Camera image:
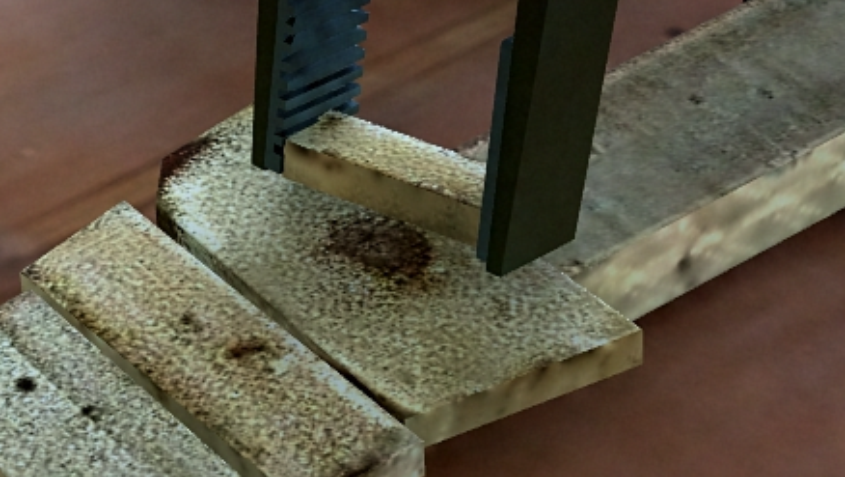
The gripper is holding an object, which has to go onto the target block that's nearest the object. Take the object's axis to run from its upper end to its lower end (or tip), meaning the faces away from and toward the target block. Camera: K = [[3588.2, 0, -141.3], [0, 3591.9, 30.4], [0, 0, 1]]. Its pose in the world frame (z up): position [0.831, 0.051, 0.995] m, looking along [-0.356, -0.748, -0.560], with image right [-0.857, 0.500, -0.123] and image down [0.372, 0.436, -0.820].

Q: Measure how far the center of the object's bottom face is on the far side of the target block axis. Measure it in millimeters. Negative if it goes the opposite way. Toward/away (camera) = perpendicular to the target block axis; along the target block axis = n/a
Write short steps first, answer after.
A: Lower end at [412, 201], target block at [362, 243]
Gap along the axis ≈ 5.5 mm
Pushed straight on, it lands at [413, 223]
Its miss has a component of 18.2 px farther from the camera
Scale that way ≈ 3.16 px/mm
Offset = 18.2 / 3.16 = 5.8 mm
=> 5.8
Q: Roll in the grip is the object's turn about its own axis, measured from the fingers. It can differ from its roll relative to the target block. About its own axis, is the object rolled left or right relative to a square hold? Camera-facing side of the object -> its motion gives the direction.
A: Right
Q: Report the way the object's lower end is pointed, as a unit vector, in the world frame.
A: [0.17, 0.05, -0.98]
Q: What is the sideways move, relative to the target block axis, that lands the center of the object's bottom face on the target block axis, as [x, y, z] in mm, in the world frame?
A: [11.6, -1.1, 0.0]
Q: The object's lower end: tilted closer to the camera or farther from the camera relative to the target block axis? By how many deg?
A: 8° closer
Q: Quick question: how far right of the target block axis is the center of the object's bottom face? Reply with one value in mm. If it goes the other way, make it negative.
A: 10.1
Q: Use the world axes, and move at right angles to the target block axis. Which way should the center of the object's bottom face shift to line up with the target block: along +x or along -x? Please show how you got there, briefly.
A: Move right ≈ -10.1 mm, along [-0.82, 0.58, 0.00]
Move farther from the camera ≈ -5.8 mm, along [-0.58, -0.82, 0.00]
x: -10.1 × -0.82 + -5.8 × -0.58 = 11.6 mm
=> +x
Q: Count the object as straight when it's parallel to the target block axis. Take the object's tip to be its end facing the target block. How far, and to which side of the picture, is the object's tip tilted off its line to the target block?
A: 6° to the left
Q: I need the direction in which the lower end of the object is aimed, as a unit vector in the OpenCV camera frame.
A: [0.00, 0.89, 0.46]
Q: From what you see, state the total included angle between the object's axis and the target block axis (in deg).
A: 10
